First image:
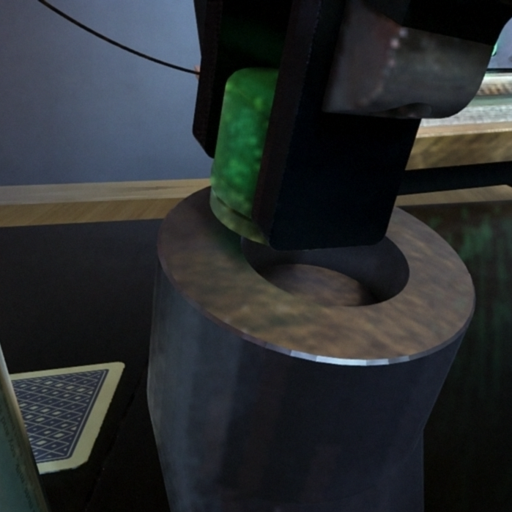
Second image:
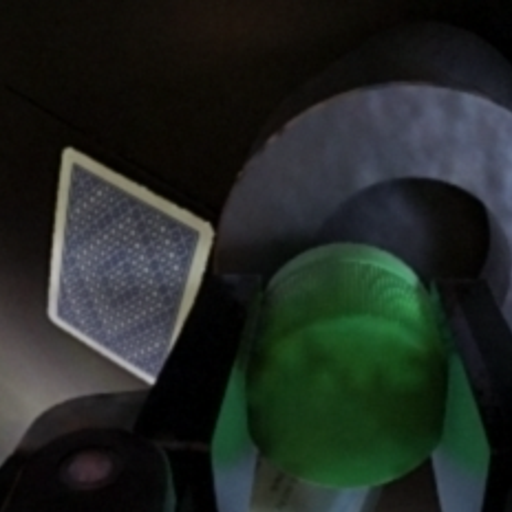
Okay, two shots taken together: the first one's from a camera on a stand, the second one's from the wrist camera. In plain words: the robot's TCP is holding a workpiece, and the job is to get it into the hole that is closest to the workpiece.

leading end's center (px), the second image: [345, 322]
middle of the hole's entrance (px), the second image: [409, 278]
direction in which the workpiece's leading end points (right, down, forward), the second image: [0.04, -0.31, 0.95]
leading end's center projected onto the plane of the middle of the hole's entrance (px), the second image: [344, 313]
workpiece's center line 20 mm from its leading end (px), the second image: [347, 400]
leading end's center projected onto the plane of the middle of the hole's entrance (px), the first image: [278, 226]
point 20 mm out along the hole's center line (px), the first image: [353, 152]
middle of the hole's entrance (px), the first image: [328, 252]

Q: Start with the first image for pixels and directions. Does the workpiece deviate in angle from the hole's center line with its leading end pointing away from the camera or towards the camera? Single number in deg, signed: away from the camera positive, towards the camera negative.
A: -1

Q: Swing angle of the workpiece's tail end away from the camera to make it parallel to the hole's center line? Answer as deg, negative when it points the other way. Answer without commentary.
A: -1
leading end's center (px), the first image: [281, 213]

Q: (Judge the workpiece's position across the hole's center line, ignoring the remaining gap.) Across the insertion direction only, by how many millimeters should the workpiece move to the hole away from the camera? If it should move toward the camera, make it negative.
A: -5.0 mm

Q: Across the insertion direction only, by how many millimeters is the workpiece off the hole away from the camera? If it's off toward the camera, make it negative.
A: +5.0 mm
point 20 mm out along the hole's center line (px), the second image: [428, 350]

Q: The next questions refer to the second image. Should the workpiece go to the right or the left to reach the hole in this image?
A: The right

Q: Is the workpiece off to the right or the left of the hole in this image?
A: The left
